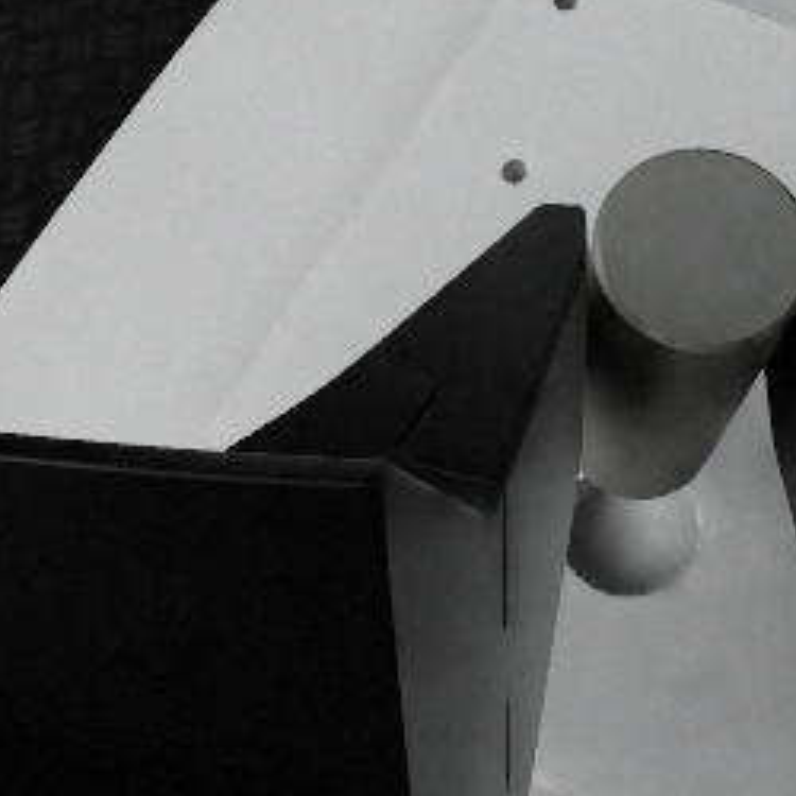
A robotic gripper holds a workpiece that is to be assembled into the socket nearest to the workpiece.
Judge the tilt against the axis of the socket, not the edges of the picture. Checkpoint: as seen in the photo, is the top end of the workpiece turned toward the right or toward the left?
right

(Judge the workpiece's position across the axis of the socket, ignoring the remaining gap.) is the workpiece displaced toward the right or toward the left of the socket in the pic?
toward the right

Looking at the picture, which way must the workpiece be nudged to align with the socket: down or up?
Down

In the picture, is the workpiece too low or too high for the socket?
It's too high in the picture.

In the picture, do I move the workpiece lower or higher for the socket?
Move it lower in the picture.

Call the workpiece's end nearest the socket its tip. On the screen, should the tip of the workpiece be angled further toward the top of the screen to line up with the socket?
No

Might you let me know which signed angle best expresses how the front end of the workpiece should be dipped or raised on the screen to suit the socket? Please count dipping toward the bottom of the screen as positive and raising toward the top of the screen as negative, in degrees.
+3°
